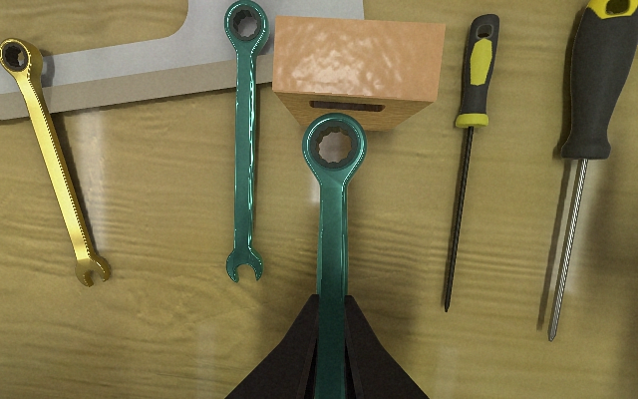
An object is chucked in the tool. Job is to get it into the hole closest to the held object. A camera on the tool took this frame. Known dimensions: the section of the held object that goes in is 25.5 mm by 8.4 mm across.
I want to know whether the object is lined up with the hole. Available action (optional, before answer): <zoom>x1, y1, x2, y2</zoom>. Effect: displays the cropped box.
<zoom>190, 40, 530, 380</zoom>
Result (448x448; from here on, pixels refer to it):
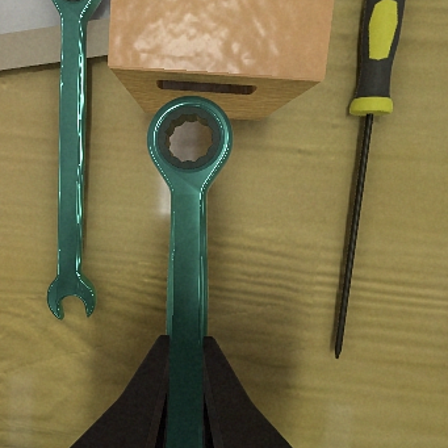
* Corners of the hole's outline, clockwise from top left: (154, 79), (259, 86), (251, 95), (158, 89)
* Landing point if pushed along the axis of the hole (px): (191, 84)
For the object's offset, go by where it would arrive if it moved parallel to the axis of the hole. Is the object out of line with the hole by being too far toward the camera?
Yes
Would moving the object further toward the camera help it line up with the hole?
No
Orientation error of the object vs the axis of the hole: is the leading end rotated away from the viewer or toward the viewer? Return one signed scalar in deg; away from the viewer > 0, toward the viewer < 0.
8
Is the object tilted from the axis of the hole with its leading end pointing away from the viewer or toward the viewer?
Away
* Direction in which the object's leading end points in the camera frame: [0.02, -1.00, 0.02]
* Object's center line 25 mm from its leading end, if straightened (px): (184, 181)
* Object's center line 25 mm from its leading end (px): (189, 181)
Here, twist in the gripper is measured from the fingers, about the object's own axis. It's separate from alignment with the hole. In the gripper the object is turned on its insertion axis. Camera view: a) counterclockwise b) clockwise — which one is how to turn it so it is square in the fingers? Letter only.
b
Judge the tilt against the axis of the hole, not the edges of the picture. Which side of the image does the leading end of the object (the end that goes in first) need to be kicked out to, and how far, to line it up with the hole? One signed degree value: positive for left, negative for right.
-4°
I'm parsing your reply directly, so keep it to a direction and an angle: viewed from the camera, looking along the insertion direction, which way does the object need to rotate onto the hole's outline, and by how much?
clockwise 7°
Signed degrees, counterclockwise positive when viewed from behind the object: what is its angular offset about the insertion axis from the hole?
+7
